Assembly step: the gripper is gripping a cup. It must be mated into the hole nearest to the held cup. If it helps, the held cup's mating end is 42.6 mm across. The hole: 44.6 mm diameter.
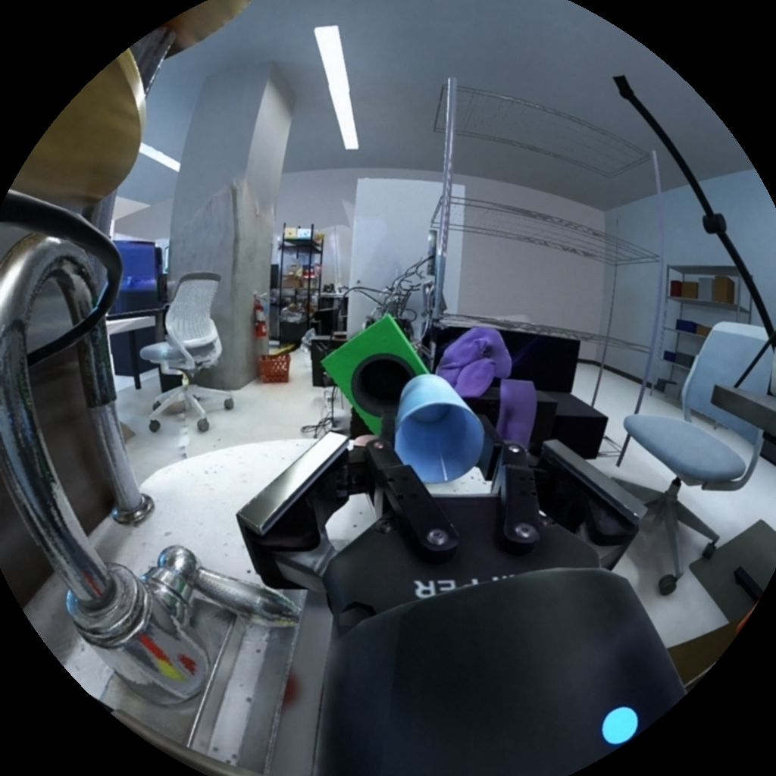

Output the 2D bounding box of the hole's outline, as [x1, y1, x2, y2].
[356, 359, 412, 412]

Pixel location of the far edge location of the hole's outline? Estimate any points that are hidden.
x=385, y=412

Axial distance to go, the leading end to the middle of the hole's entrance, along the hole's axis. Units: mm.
Unclear from this far: roughly 10 to 35 mm. A closer look would help.

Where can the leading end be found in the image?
x=427, y=399

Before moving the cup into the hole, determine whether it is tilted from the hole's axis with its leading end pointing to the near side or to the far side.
near side

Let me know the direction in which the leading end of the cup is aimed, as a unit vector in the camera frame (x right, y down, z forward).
[0.03, -0.33, 0.95]

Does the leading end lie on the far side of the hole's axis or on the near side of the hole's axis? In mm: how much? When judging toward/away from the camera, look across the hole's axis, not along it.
3.1 mm to the far side

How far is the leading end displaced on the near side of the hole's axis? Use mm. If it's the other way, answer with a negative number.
-3.1

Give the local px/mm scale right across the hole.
1.2

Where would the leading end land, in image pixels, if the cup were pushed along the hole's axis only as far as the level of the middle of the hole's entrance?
x=424, y=388

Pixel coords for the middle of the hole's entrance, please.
x=384, y=386

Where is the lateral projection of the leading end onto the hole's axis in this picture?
x=382, y=397

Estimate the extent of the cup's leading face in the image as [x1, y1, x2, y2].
[400, 373, 453, 423]

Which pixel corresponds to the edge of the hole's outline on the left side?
x=356, y=387

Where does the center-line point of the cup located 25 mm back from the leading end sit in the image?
x=431, y=413

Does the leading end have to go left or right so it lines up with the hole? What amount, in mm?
32.0 mm left

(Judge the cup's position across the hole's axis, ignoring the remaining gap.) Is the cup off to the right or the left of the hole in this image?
The right
